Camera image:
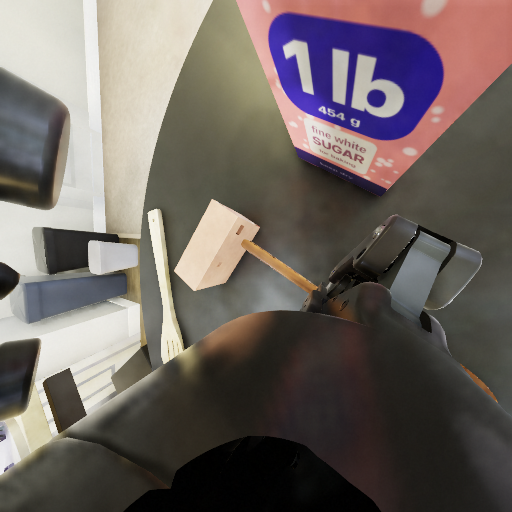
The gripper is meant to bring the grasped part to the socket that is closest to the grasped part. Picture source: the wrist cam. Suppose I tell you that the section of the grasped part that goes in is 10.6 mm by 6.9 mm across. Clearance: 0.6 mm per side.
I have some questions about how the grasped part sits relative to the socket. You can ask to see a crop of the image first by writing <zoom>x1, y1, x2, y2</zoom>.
<zoom>210, 190, 310, 290</zoom>
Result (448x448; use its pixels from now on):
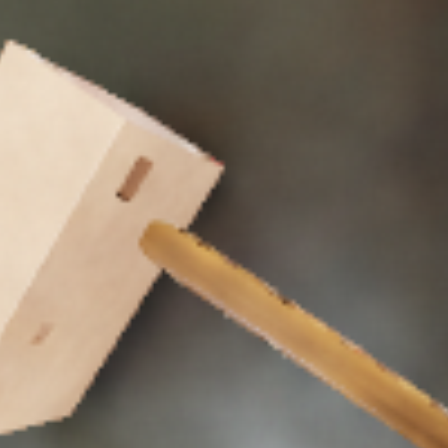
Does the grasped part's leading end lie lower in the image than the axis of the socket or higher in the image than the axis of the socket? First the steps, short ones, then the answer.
Leading end at [148, 231], socket at [134, 179]
Gap along the axis ≈ 9.8 mm
Pushed straight in, it lands at [118, 209]
Its miss has a component of 34.2 px toward the bottom of the picture
Scale that way ≈ 4.16 px/mm
Offset = 34.2 / 4.16 = 8.2 mm
=> lower
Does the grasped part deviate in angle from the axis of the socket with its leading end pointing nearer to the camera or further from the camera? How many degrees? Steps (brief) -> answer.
If it were straight, the grasped part would be seen about 65° from end-on
It's seen about 69° from end-on
Its rear end leans 69 - 65 = 4° further from the camera, so its leading end points nearer to the camera
=> 4° nearer
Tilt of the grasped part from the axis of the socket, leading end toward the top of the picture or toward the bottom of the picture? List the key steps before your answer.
Leading end at [148, 231]
50 mm back along its center line: [323, 352]
If it were straight, that would be at [317, 356]
The difference has a component of 6.0 px toward the top of the picture
At about 4.57 px/mm, that's 6.0 / 4.57 = 1.3 mm
Its rear end leans asin(1.3 / 50) = 1° that way, so its leading end points toward the bottom of the picture
=> down
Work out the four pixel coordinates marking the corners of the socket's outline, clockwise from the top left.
[139, 154], [155, 161], [130, 202], [113, 198]
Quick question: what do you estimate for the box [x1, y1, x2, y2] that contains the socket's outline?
[113, 154, 155, 202]
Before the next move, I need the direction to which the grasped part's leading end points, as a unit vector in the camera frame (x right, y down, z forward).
[-0.79, -0.56, 0.25]
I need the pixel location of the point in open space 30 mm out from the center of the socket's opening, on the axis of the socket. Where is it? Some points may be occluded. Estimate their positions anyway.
[231, 248]
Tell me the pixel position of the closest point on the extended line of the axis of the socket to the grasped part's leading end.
[165, 200]
